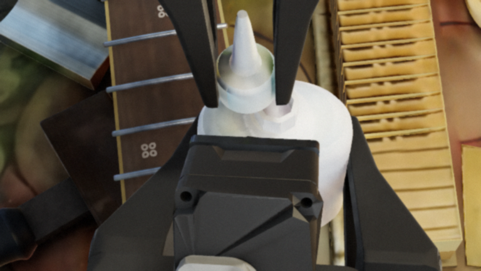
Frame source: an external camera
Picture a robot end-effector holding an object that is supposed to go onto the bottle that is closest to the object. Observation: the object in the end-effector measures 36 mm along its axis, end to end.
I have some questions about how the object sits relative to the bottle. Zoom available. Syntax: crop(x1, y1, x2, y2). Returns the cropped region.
crop(150, 0, 310, 160)
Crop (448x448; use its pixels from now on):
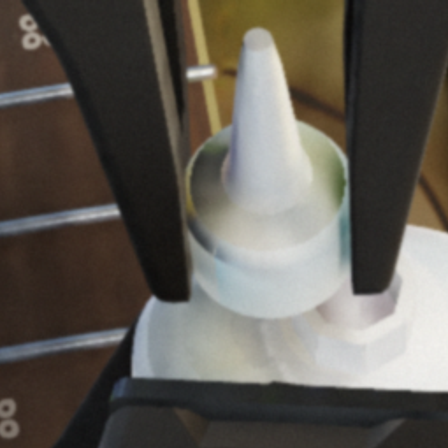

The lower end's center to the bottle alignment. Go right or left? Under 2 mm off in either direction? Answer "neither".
right

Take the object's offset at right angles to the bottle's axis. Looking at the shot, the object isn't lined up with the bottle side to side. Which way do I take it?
Right

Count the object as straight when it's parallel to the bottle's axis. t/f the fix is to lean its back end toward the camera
true

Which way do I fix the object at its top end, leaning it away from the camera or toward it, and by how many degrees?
Toward the camera, 3.8°

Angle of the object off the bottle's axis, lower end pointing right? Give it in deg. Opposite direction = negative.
-0.4

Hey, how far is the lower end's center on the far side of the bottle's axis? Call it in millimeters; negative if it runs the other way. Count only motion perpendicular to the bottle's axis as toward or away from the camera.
3
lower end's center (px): (271, 242)
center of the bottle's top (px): (354, 286)
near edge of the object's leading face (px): (275, 318)
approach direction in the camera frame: [0.04, 0.37, 0.93]
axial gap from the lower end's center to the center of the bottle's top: 4 mm
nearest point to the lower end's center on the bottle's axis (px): (353, 269)
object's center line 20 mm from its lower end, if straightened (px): (263, 147)
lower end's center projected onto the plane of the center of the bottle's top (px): (273, 260)
